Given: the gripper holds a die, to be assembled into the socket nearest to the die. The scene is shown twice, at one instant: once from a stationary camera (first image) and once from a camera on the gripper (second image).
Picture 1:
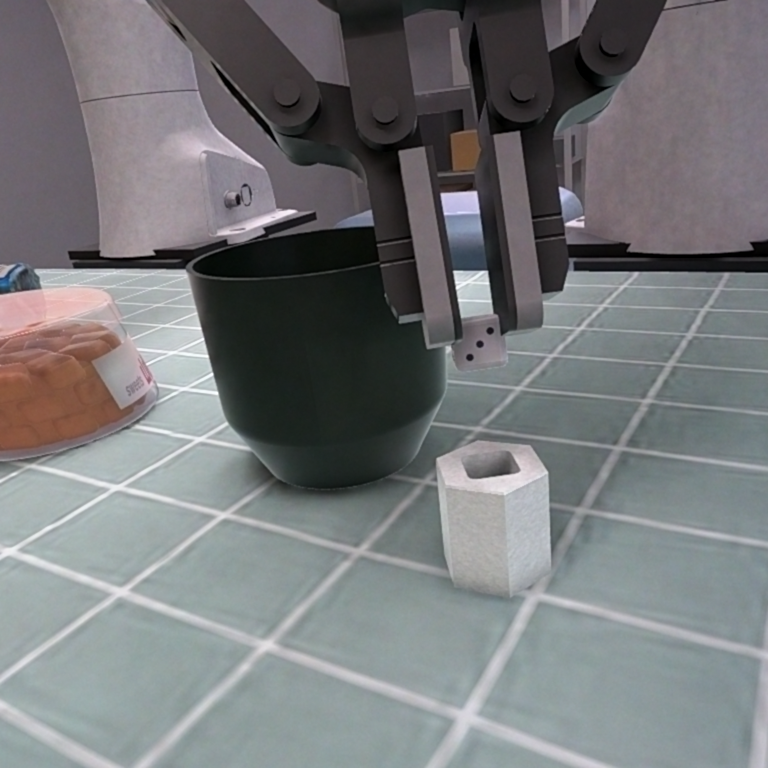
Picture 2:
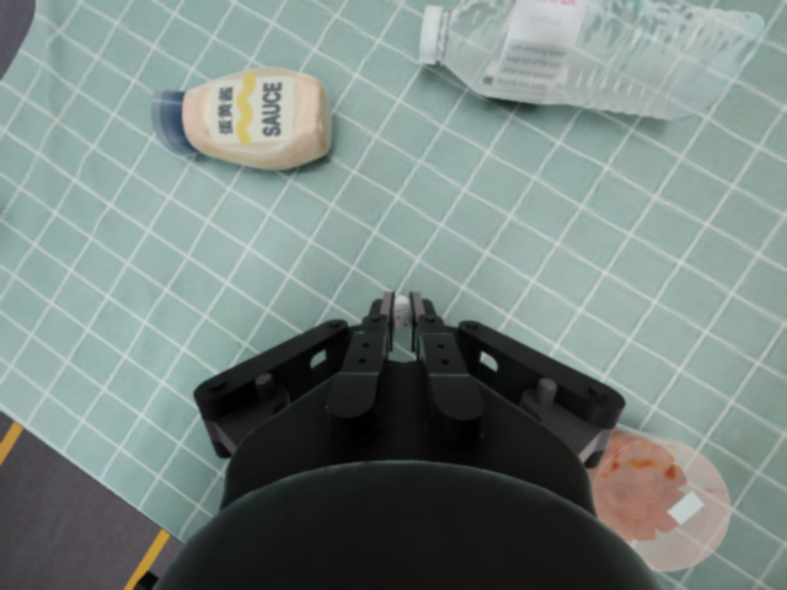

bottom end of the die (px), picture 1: (480, 367)
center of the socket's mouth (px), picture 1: (489, 464)
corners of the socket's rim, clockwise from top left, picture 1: (459, 456), (509, 449), (522, 472), (469, 480)
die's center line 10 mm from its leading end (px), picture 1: (474, 322)
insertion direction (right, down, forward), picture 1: [0.11, 0.93, 0.35]
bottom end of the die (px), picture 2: (401, 315)
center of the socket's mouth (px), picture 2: (402, 311)
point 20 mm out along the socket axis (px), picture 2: (401, 313)
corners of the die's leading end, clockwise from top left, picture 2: (393, 307), (410, 308), (409, 323), (393, 323)
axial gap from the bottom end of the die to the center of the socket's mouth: 23 mm
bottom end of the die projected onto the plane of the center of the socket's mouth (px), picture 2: (402, 313)
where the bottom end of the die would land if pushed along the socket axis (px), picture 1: (486, 461)
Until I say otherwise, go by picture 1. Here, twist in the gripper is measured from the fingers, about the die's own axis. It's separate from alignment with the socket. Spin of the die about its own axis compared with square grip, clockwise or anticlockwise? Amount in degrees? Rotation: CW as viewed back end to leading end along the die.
1° clockwise
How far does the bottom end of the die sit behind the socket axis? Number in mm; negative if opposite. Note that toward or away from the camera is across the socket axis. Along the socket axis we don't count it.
2
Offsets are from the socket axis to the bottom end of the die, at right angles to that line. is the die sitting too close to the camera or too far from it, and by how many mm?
too far from the camera, 2 mm
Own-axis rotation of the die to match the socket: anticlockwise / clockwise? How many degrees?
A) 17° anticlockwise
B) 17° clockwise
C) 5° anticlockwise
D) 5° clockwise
C
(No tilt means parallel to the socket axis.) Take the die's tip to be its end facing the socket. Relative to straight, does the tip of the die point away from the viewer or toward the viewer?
toward
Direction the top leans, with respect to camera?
Away from the camera.
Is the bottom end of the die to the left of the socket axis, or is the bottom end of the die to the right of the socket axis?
left
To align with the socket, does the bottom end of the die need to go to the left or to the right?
right
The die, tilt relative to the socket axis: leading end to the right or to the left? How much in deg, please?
4° right
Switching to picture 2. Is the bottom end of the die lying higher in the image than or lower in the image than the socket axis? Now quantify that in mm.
2 mm lower
